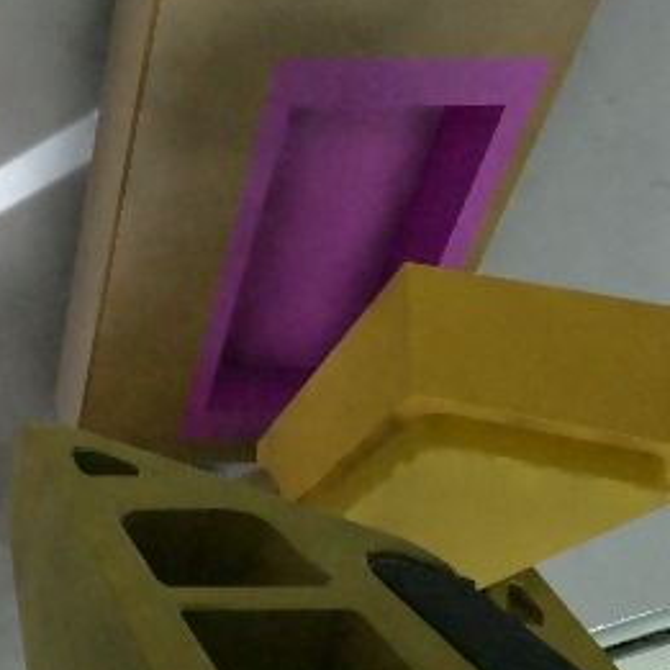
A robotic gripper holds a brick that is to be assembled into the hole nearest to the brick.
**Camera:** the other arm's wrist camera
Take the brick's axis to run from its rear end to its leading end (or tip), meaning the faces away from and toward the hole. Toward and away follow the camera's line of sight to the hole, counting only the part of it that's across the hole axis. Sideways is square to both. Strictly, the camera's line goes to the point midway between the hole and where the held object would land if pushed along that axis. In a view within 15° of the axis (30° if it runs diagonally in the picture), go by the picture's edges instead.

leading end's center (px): (427, 390)
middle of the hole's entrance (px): (338, 275)
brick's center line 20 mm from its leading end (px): (433, 515)
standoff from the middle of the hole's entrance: 30.9 mm
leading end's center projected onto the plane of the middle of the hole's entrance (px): (339, 277)
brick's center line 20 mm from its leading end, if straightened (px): (503, 488)
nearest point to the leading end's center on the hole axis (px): (425, 388)

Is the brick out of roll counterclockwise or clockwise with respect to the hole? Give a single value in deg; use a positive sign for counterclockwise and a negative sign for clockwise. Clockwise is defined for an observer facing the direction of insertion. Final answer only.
1

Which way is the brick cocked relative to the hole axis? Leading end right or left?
right

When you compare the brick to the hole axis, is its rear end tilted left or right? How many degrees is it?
left, 28°

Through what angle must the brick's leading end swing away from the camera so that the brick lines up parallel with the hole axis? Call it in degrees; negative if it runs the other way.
8

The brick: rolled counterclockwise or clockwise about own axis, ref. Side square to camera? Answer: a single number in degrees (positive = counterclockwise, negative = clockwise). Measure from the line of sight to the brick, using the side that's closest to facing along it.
-24

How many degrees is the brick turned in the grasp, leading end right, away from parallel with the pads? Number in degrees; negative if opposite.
1

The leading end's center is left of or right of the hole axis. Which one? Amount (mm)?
right, 0.1 mm
